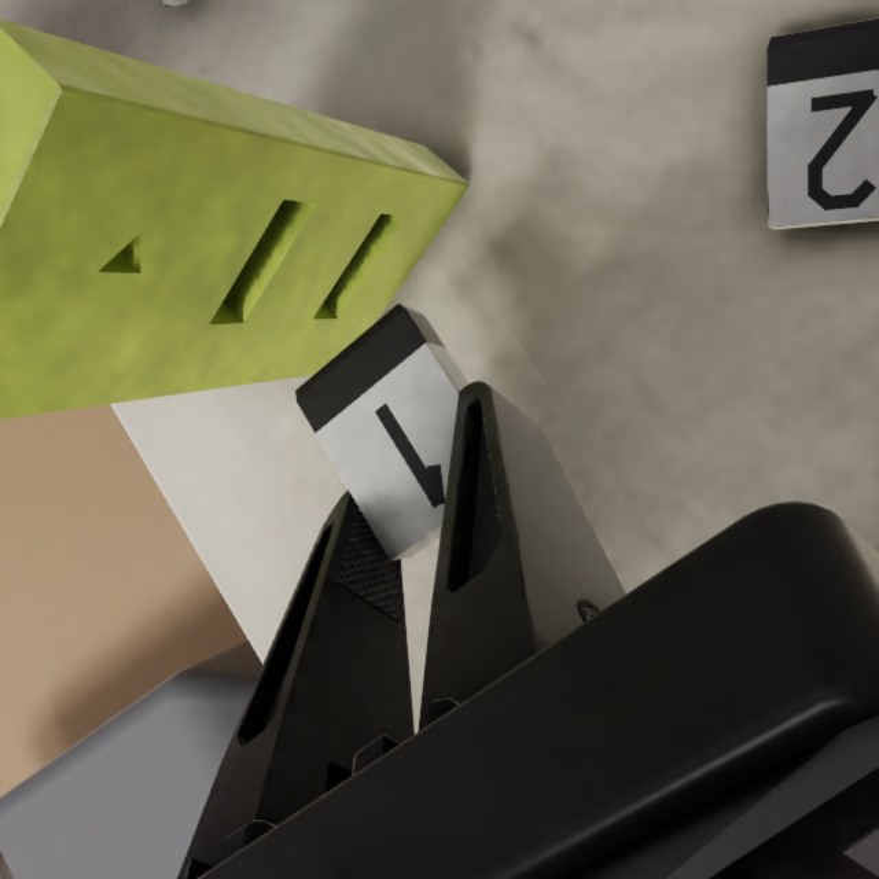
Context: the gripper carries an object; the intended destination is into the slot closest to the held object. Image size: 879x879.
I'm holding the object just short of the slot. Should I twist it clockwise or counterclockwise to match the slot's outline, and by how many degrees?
Counterclockwise, 9 degrees.
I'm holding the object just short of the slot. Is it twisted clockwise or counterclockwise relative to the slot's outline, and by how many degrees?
Clockwise, 9 degrees.
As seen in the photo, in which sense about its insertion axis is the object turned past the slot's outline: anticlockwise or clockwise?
clockwise
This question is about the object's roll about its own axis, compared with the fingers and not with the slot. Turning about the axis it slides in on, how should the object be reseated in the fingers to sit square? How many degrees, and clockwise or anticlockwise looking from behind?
7 degrees anticlockwise
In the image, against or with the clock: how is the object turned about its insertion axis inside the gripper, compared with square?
with the clock
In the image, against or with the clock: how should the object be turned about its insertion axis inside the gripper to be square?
against the clock
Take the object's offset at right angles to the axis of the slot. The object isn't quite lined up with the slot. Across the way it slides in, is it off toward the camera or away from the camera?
toward
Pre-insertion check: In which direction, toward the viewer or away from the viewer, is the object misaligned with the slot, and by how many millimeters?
Toward the viewer, 3.0 mm
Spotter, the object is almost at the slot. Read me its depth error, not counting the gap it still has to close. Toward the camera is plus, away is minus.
+3.0 mm
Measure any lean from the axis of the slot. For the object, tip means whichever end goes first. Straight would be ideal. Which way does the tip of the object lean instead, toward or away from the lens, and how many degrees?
Away from the lens, 2°
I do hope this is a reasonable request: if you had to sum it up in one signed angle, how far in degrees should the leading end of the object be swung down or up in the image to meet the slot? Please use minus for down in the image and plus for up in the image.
-13°
